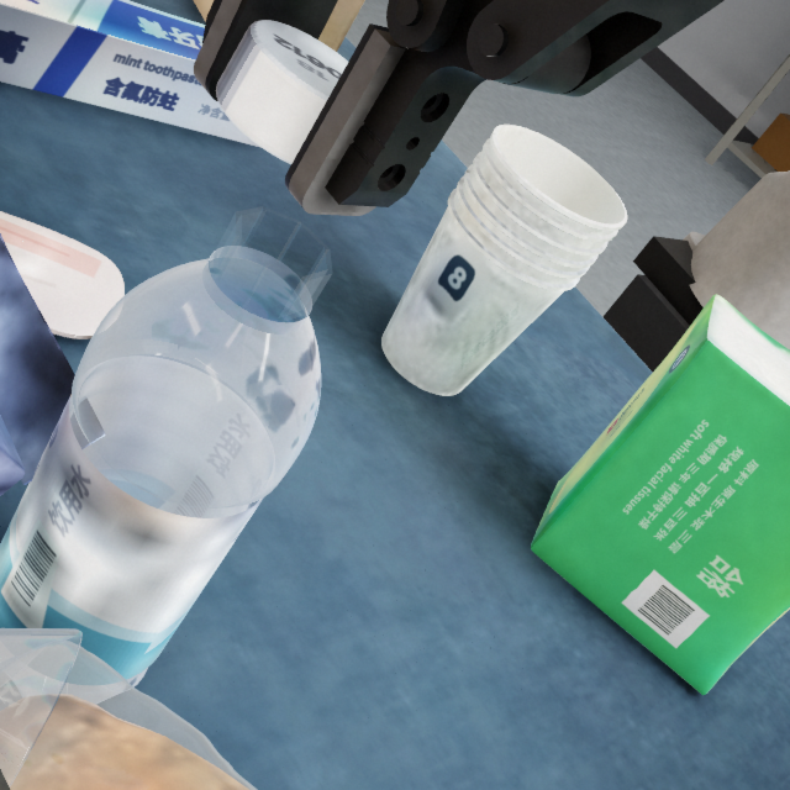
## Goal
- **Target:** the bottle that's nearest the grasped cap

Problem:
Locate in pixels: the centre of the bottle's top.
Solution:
[284, 242]
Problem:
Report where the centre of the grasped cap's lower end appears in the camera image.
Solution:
[280, 129]
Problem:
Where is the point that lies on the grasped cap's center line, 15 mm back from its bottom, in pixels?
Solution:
[317, 68]
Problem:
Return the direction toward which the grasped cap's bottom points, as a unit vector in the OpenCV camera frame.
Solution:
[-0.54, 0.69, 0.47]
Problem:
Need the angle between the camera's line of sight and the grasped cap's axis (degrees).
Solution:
69.7°
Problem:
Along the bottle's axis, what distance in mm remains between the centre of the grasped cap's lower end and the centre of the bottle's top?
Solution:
25.7 mm
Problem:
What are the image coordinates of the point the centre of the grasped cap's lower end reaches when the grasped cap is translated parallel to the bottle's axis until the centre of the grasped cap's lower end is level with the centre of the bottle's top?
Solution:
[228, 226]
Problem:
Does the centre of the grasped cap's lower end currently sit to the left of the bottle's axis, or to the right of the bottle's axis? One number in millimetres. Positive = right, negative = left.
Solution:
-12.2
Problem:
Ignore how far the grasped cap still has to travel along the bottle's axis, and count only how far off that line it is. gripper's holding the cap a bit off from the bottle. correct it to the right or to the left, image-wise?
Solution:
to the right
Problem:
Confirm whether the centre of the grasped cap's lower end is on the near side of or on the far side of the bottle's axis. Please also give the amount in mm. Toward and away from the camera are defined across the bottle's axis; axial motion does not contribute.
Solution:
near side, 6.3 mm
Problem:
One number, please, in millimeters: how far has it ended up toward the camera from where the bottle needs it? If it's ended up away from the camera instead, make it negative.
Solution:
+6.3 mm
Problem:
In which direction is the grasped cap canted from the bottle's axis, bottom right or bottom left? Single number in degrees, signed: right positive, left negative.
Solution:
-3.1
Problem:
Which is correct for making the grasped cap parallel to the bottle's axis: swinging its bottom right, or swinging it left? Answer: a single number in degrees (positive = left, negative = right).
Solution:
-3.1
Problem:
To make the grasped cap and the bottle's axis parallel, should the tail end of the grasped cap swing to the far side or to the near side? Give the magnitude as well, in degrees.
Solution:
near side, 4.0°
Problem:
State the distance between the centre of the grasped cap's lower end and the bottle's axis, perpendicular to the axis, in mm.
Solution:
13.7 mm
